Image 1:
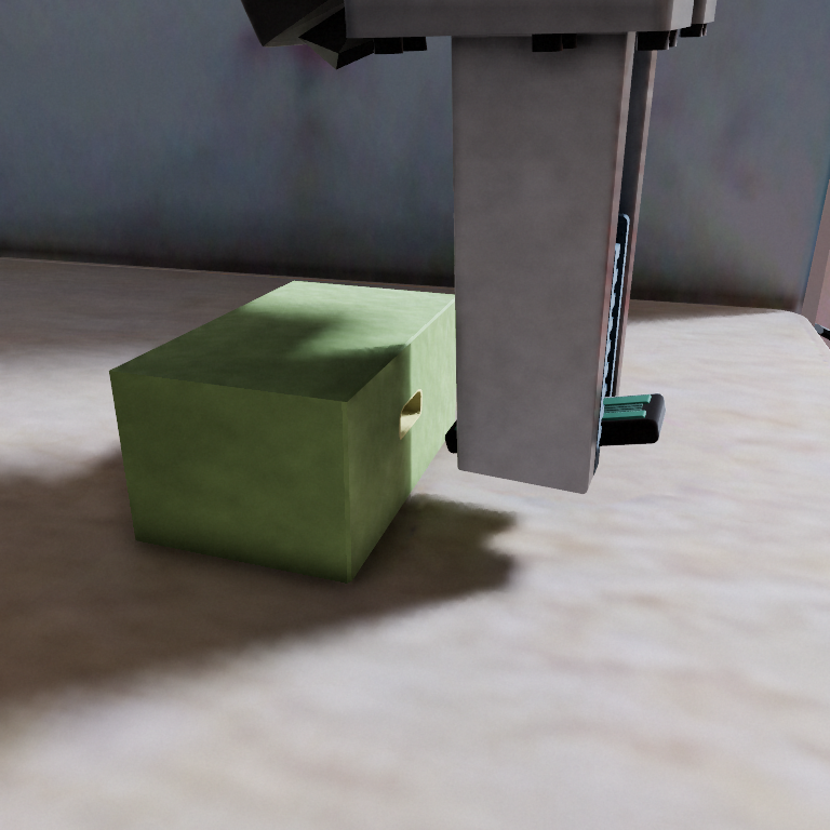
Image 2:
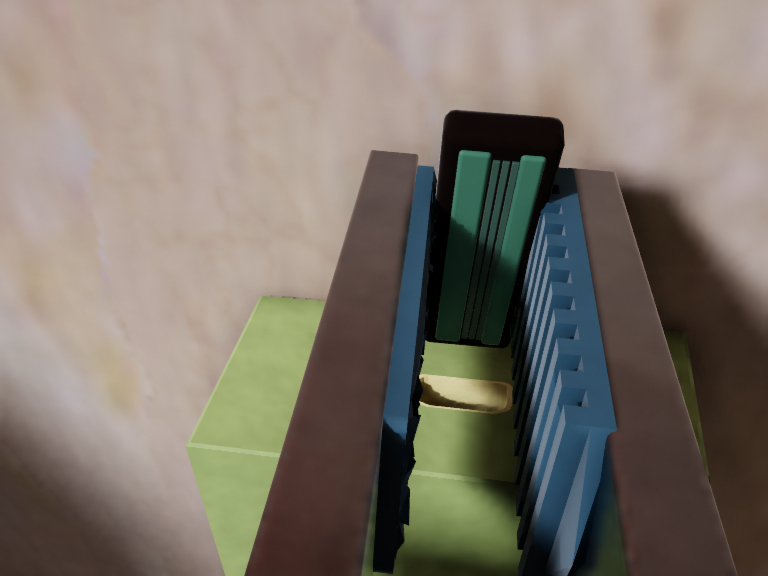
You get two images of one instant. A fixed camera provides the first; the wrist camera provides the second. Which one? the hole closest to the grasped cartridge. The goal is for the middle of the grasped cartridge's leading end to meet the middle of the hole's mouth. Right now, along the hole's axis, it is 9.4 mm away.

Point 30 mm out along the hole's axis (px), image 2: (464, 225)
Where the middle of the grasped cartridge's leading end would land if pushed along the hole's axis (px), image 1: (410, 424)
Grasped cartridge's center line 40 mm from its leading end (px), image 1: (661, 417)
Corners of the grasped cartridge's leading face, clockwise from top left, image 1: (463, 406), (468, 426), (447, 456), (441, 435)
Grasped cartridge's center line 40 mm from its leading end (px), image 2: (505, 123)
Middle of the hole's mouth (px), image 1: (411, 412)
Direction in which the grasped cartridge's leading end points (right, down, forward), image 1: [-0.89, 0.07, 0.46]
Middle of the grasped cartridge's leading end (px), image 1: (455, 430)
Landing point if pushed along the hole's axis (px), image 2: (464, 381)
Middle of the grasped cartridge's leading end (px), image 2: (465, 335)
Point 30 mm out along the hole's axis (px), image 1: (559, 432)

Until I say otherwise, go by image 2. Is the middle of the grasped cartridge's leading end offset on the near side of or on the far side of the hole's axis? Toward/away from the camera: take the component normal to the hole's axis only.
Far side

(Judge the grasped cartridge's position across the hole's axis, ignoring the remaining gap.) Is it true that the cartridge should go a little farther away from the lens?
No

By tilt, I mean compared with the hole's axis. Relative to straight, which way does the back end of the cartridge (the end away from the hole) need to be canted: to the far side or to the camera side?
Far side

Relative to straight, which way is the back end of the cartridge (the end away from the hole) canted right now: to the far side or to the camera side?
Camera side
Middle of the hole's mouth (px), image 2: (461, 393)
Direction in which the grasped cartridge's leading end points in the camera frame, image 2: [-0.02, 0.59, 0.81]
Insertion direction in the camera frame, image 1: [-0.95, -0.13, 0.27]

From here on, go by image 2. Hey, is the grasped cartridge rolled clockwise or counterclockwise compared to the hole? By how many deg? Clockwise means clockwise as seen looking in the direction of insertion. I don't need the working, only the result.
Counterclockwise, 5 deg

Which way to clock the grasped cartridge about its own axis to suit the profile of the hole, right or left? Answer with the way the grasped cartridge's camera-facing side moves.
Left

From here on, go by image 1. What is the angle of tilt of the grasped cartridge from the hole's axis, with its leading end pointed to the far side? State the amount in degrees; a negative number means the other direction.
12

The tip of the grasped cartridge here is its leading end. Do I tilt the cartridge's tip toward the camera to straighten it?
Yes.
